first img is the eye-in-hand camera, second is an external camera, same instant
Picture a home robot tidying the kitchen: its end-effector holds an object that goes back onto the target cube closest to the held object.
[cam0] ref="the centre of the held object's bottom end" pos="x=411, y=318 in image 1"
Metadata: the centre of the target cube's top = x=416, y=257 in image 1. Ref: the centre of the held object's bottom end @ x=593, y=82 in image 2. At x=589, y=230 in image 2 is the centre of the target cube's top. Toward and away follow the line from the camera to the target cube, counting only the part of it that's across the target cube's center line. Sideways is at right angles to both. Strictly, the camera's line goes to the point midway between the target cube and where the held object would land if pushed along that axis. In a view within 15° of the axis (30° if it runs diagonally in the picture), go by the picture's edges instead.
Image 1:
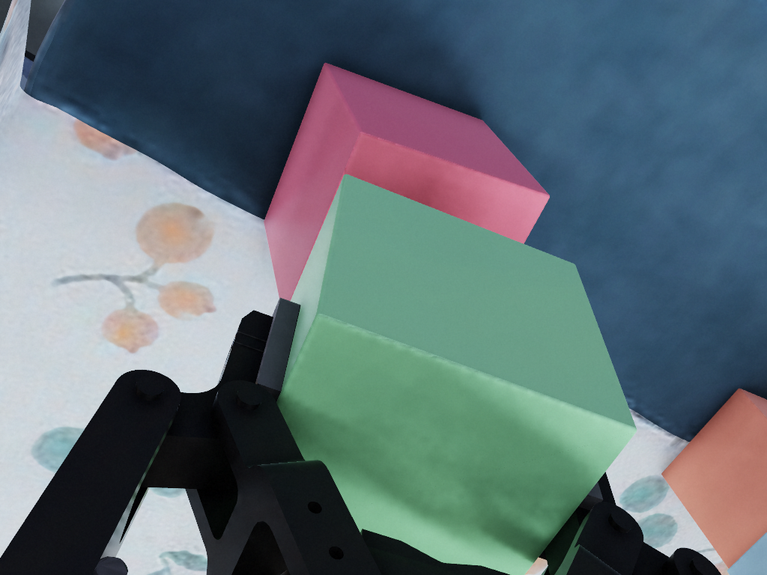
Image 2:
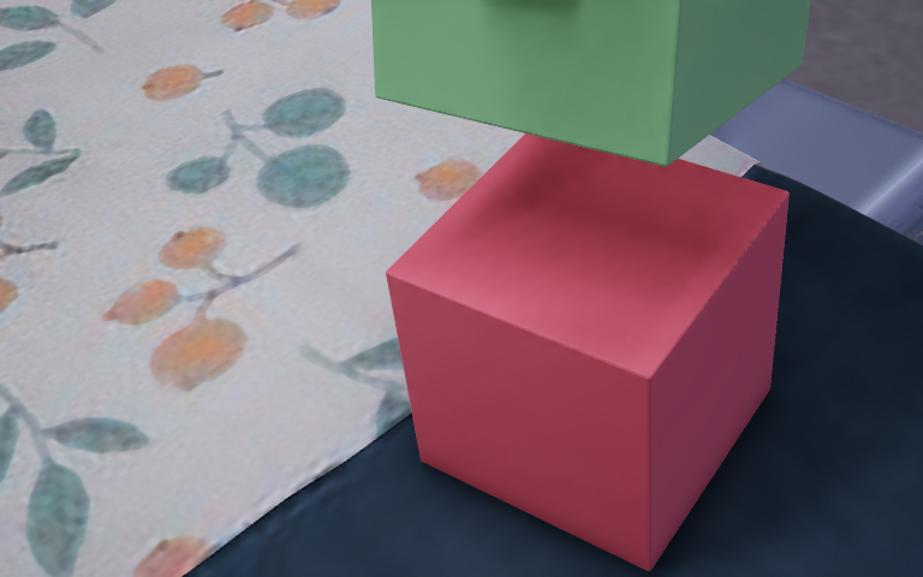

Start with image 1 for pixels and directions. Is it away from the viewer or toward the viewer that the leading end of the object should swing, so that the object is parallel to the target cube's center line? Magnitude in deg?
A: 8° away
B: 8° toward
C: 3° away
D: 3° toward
B
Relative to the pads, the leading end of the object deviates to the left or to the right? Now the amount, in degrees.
0°
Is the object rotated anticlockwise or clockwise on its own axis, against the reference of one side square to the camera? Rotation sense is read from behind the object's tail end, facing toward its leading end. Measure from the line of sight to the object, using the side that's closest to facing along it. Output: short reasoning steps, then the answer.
Across its leading end, its midline runs from x=300, y=276 to x=516, y=357
Square to the camera, that would run from x=293, y=317 to x=530, y=318
So it's rolled about 24° clockwise
Final answer: clockwise
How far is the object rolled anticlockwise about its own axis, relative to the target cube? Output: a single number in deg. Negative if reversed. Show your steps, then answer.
Across its leading end, its midline runs from x=300, y=276 to x=516, y=357
Matched to the target cube, that would run from x=300, y=275 to x=516, y=358
So it's rolled about 1° anticlockwise
Final answer: 1
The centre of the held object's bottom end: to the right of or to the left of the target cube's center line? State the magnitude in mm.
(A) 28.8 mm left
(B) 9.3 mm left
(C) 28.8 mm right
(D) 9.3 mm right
B
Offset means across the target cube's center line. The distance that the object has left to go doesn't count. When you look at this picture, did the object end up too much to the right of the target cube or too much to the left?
left
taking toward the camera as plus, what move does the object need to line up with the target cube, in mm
-4.8 mm
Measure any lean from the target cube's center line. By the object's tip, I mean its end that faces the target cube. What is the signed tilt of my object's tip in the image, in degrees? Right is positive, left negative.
13°
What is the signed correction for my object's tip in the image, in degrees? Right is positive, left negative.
-13°
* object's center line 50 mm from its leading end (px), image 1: x=411, y=432
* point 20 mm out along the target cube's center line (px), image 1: x=432, y=289
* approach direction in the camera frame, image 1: [-0.22, -0.53, 0.82]
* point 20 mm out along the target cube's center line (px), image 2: x=586, y=162
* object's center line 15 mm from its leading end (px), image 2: x=596, y=15
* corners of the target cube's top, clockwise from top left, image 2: x=381, y=271, x=541, y=114, x=792, y=190, x=650, y=380
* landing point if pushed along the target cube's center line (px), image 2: x=597, y=202
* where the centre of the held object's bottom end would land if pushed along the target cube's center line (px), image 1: x=385, y=259
